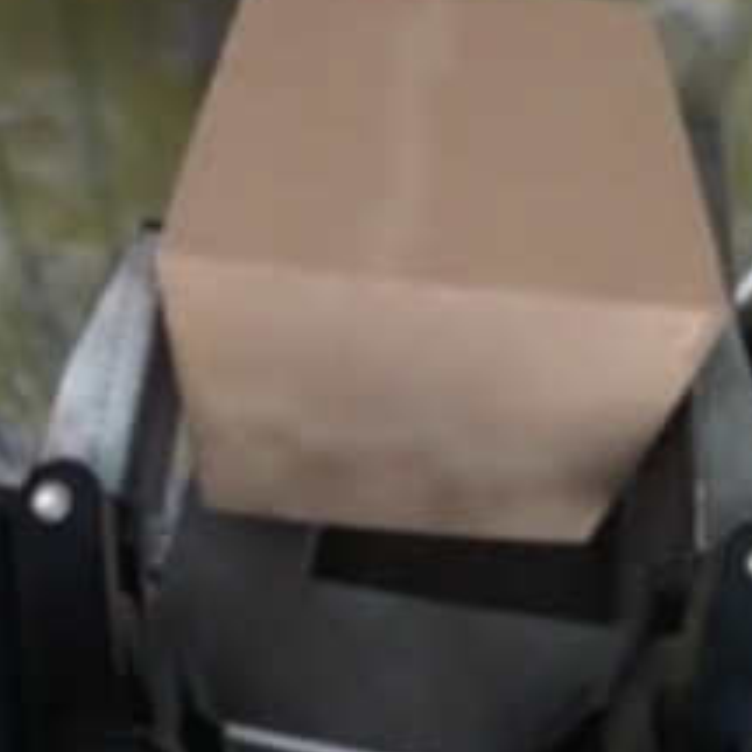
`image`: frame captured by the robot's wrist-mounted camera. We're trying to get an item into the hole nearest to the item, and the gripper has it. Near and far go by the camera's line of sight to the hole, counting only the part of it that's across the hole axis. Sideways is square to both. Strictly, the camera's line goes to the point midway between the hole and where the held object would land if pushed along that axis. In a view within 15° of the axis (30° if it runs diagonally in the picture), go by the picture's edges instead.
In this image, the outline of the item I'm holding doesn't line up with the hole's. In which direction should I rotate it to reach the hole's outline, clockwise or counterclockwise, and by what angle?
Clockwise, 5.8°.
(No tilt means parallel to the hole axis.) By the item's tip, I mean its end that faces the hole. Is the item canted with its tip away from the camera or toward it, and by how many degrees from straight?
Tip toward the camera, 5.8°
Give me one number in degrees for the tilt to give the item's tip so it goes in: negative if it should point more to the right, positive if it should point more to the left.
+2.1°
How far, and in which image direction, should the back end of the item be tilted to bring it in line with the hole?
2.1° to the right
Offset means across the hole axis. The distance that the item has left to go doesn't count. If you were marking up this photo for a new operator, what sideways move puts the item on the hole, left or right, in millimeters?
Right, 21.3 mm
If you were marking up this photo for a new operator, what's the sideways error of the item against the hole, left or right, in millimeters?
Left, 21.3 mm
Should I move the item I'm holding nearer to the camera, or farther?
I should move it nearer.
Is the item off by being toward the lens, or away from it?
Away from the lens, 3.1 mm.
